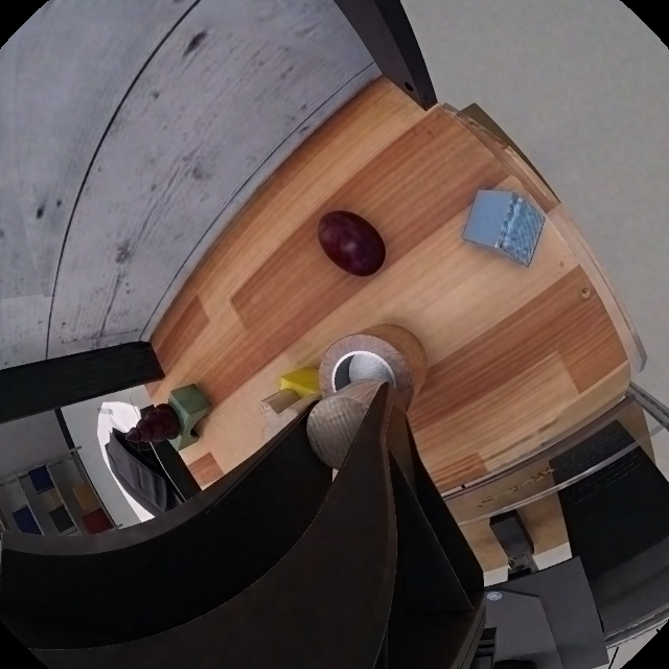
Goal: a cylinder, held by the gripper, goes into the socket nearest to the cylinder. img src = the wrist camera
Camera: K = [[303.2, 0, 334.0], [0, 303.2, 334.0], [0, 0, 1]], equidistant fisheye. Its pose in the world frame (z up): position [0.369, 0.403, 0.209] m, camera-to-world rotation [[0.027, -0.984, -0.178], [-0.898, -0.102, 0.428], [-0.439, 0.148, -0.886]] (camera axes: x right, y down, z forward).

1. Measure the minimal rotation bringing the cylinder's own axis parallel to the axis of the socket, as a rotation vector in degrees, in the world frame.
[-2, -5, 0]
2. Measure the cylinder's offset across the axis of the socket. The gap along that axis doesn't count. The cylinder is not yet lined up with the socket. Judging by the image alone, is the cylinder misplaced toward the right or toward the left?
Toward the right
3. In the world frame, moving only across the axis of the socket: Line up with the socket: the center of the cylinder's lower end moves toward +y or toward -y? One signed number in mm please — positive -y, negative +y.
-9.1
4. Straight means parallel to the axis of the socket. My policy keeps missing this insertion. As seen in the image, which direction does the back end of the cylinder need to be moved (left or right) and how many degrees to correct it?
Left, 2 degrees
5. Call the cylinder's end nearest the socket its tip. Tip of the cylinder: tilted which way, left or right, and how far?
2° to the left
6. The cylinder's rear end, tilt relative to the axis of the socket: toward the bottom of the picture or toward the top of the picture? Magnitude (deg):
5 deg up
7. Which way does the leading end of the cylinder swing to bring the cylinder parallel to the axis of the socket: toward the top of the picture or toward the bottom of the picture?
Up
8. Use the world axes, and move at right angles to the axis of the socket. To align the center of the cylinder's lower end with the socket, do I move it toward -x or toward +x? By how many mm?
5.5 mm +x
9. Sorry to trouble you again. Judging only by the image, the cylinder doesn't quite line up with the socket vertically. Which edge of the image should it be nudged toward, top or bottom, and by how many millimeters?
Top, 5.7 mm
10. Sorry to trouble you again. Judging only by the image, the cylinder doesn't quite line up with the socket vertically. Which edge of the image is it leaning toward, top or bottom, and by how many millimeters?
Bottom, 5.7 mm
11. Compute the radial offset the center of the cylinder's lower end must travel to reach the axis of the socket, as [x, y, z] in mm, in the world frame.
[5.5, 9.1, 0.0]
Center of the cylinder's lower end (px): [370, 410]
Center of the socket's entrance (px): [362, 384]
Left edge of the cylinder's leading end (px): [339, 405]
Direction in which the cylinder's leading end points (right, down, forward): [0.41, -0.07, 0.91]
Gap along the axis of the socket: 14.1 mm
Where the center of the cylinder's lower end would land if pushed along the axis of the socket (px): [380, 398]
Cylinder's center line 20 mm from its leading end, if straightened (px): [351, 430]
